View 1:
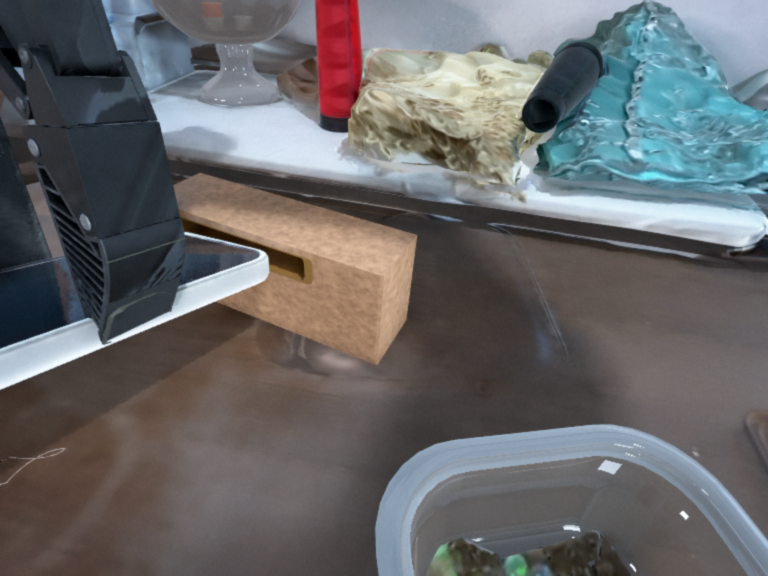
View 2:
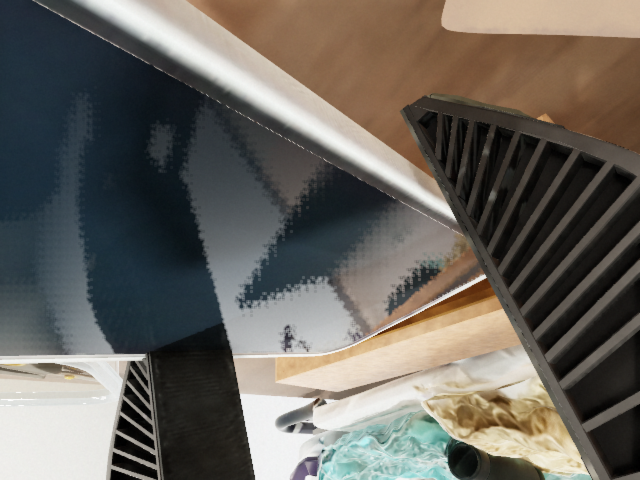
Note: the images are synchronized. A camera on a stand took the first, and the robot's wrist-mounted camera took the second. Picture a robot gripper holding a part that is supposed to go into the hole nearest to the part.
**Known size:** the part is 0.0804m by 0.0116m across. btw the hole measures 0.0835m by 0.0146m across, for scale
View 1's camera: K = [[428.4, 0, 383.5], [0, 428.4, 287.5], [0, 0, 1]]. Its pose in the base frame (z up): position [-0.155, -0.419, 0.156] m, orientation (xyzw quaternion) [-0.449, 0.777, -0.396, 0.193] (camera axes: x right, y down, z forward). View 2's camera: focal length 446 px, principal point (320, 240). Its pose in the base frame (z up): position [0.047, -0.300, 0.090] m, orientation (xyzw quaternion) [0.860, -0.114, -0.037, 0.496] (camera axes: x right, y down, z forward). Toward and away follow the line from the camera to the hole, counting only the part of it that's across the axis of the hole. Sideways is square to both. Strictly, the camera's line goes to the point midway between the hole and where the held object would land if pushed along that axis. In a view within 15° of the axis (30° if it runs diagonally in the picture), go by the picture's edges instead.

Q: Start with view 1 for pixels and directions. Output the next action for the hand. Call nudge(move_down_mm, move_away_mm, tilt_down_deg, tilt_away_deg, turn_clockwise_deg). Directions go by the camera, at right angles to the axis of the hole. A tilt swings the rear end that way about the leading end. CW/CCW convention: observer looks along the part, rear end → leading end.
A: nudge(3.0, -1.5, 14, 1, 9)
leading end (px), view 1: (225, 250)
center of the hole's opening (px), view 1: (238, 248)
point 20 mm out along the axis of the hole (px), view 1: (212, 266)
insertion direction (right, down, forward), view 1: [0.42, -0.54, 0.73]
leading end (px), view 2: (412, 299)
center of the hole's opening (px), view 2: (415, 302)
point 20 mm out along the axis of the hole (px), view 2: (380, 289)
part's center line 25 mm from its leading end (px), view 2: (377, 293)
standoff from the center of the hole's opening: 6.1 mm
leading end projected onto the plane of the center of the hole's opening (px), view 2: (422, 303)
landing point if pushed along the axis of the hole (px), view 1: (233, 244)

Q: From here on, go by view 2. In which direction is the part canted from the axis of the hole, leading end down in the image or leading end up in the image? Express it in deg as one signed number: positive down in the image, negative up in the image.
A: -5
